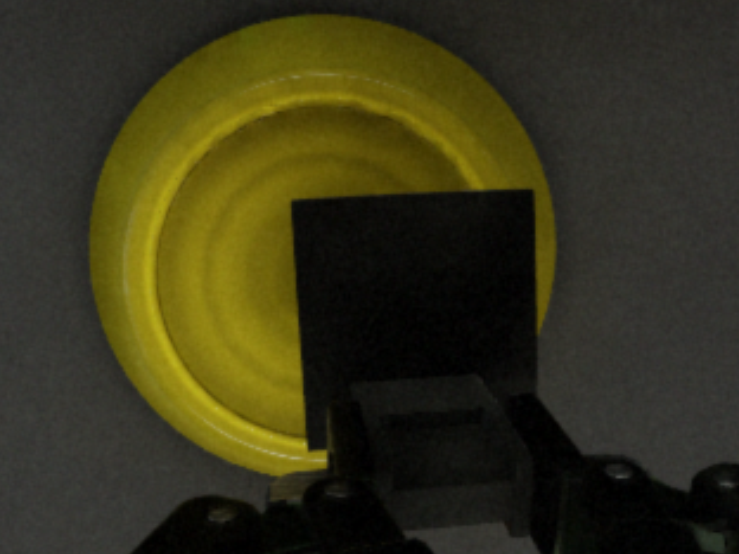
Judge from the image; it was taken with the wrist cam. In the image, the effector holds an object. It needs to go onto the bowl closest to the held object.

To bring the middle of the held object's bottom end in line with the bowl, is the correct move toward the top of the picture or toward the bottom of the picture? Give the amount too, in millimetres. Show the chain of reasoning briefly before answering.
Leading end at [417, 316], bowl at [324, 276]
Gap along the axis ≈ 40.0 mm
Pushed straight on, it lands at [401, 290]
Its miss has a component of 13.5 px toward the bottom of the picture
Scale that way ≈ 3.38 px/mm
Offset = 13.5 / 3.38 = 4.0 mm
=> 4.0 mm up
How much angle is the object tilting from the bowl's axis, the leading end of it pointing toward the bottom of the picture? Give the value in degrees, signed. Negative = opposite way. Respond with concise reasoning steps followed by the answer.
Leading end at [417, 316]
50 mm back along its center line: [459, 387]
If it were straight, that would be at [449, 368]
The difference has a component of 19.5 px toward the bottom of the picture
At about 5.23 px/mm, that's 19.5 / 5.23 = 3.7 mm
Its rear end leans asin(3.7 / 50) = 4° that way, so its leading end points toward the top of the picture
=> -4
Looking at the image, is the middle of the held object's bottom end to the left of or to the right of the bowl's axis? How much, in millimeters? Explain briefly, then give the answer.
Leading end at [417, 316], bowl at [324, 276]
Gap along the axis ≈ 40.0 mm
Pushed straight on, it lands at [401, 290]
Its miss has a component of 76.8 px right
Scale that way ≈ 3.42 px/mm
Offset = 76.8 / 3.42 = 22.5 mm
=> 22.5 mm right
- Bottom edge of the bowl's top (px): [323, 469]
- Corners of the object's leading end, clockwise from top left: [290, 199], [531, 188], [527, 422], [306, 439]
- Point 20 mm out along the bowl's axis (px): [324, 287]
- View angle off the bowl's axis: 8 degrees
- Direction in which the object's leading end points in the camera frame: [-0.03, -0.31, 0.95]
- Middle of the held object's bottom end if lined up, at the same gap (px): [325, 300]
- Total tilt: 5 degrees
